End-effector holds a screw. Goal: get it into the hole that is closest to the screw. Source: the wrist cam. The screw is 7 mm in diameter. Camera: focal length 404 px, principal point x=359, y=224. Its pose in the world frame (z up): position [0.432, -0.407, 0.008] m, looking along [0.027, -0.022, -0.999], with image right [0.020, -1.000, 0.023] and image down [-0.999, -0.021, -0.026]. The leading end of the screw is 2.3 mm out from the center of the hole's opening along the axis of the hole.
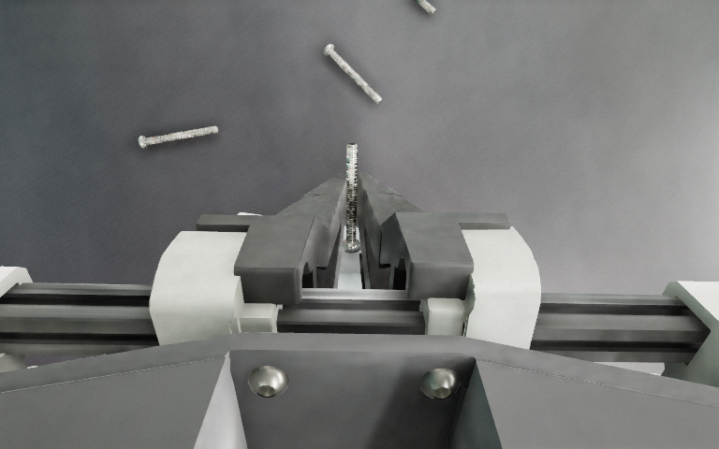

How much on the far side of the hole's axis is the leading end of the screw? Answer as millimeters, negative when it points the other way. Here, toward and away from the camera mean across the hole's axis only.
-4.0
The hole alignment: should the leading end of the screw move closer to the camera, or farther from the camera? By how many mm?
4.0 mm farther
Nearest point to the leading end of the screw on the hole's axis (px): x=350, y=243
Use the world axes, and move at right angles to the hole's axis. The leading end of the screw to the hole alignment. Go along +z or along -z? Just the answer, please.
-z
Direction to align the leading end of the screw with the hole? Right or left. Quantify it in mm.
0.1 mm left
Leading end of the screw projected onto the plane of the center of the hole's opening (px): x=351, y=252
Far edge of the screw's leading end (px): x=351, y=243
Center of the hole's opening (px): x=350, y=247
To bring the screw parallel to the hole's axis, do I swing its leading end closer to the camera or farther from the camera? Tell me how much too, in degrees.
1.1° farther
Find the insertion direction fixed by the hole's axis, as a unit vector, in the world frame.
[-0.87, -0.01, -0.50]
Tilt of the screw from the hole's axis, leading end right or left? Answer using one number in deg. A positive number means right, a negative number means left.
-0.2
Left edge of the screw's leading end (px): x=342, y=248
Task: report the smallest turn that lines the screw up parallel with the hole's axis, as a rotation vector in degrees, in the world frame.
[0, -1, 0]
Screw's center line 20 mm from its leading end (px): x=351, y=202
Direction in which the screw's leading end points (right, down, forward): [-0.02, 0.89, 0.46]
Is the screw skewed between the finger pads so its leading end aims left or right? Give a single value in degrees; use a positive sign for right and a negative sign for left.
0.7
